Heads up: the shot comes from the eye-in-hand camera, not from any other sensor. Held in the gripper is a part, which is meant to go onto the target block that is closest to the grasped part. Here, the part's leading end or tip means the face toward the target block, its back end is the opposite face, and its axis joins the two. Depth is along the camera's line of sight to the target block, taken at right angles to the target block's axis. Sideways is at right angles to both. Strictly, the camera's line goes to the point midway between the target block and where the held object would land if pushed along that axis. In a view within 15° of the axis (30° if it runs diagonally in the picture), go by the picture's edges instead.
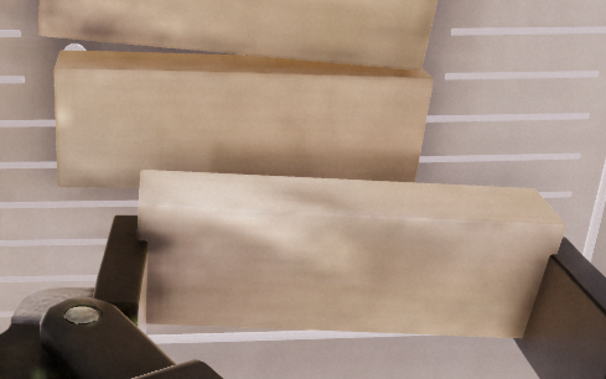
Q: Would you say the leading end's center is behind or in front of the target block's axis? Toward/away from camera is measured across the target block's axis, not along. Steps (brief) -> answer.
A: Leading end at (330, 236), target block at (242, 136)
Gap along the axis ≈ 15.2 mm
Pushed straight on, it lands at (316, 204)
Its miss has a component of 90.7 px away from the viewer
Scale that way ≈ 4.41 px/mm
Offset = 90.7 / 4.41 = 20.6 mm
Answer: Behind

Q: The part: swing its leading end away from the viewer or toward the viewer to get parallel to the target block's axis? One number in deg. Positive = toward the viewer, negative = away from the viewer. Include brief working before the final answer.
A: Leading end at (330, 236)
10 mm back along its center line: (340, 262)
If it were straight, that would be at (341, 259)
The difference has a component of 2.0 px away from the viewer
At about 4.64 px/mm, that's 2.0 / 4.64 = 0.4 mm
Its back end leans asin(0.4 / 10) = 2° that way, so its leading end points toward the viewer
Answer: -2

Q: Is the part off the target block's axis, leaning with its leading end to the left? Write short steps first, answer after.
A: Leading end at (330, 236)
10 mm back along its center line: (340, 262)
If it were straight, that would be at (341, 259)
The difference has a component of 2.7 px to the left
At about 5.46 px/mm, that's 2.7 / 5.46 = 0.5 mm
Its back end leans asin(0.5 / 10) = 3° that way, so its leading end points to the right
Answer: No

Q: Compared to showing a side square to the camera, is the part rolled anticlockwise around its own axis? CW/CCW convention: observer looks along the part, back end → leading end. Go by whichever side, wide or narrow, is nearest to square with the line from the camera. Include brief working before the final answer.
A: Across its leading end, its midline runs from (138, 227) to (518, 244)
Square to the camera, that would run from (152, 295) to (523, 171)
So it's rolled about 25° clockwise
Answer: No
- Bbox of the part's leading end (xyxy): [136, 168, 536, 297]
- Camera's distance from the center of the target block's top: 16.9 cm
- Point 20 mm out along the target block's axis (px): (254, 173)
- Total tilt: 4°
